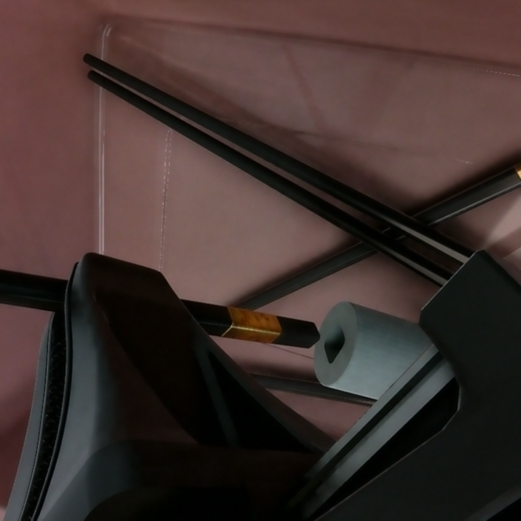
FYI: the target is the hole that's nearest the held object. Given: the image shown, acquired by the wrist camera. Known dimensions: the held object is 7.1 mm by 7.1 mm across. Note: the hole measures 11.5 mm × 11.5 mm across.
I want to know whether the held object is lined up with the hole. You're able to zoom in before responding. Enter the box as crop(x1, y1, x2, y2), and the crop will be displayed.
crop(200, 260, 360, 420)
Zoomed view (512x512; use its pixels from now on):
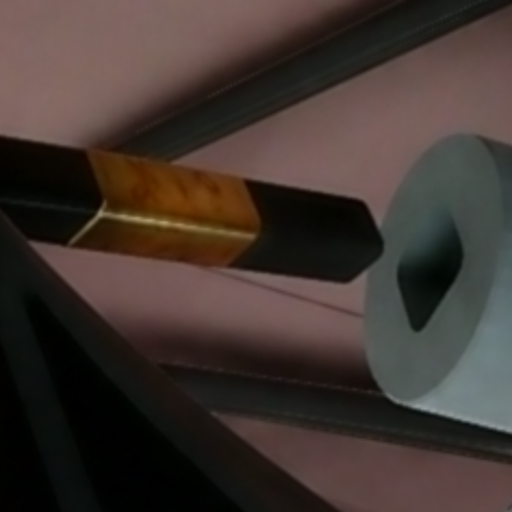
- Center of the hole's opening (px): [429, 264]
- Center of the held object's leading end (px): [355, 242]
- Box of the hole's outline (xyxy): [393, 188, 468, 342]
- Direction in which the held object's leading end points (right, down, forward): [0.72, 0.19, 0.67]
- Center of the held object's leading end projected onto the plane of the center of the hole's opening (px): [442, 266]
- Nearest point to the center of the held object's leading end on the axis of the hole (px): [343, 240]
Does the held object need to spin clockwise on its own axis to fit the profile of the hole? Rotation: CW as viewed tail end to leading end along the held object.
No
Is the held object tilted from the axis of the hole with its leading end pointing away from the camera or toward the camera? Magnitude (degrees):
Away, 24°
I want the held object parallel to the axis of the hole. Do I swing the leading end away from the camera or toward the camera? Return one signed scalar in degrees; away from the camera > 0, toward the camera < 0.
-24
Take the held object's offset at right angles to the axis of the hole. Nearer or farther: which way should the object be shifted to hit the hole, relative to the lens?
Farther
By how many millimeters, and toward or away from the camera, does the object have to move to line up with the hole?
3.1 mm away from the camera.
